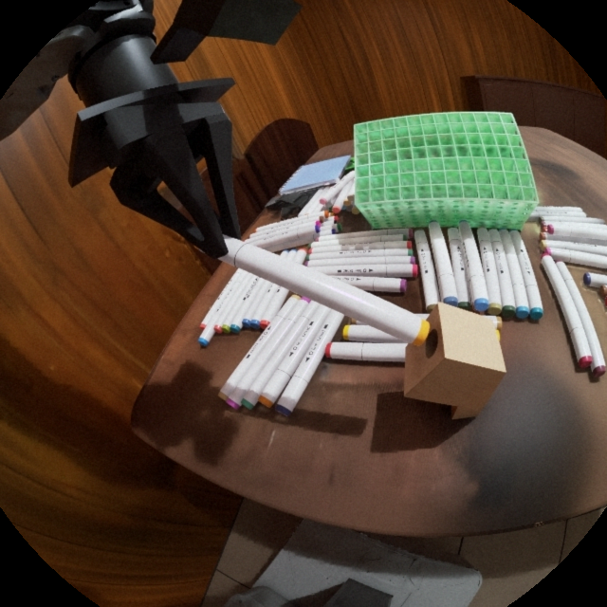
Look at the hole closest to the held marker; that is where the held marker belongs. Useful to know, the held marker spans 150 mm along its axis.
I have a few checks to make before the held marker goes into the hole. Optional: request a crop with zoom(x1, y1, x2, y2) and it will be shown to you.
zoom(320, 250, 480, 410)
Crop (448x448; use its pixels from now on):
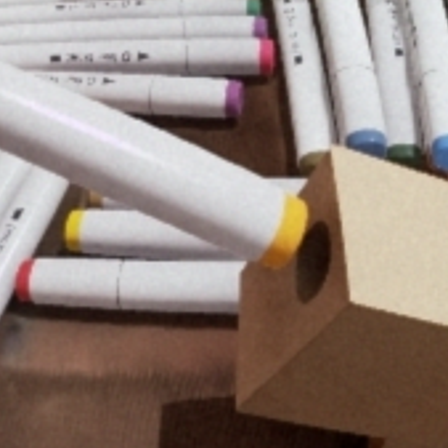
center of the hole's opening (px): (312, 261)
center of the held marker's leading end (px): (292, 236)
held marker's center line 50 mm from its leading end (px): (61, 131)
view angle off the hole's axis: 64.4°
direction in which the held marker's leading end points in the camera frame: [0.89, 0.40, -0.20]
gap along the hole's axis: 6.6 mm
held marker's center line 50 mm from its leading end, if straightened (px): (47, 170)
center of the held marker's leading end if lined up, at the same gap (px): (284, 254)
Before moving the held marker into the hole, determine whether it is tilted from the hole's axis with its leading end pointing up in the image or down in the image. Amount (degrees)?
down, 9.1°
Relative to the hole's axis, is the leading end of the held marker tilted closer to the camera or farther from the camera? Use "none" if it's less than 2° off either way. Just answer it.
closer
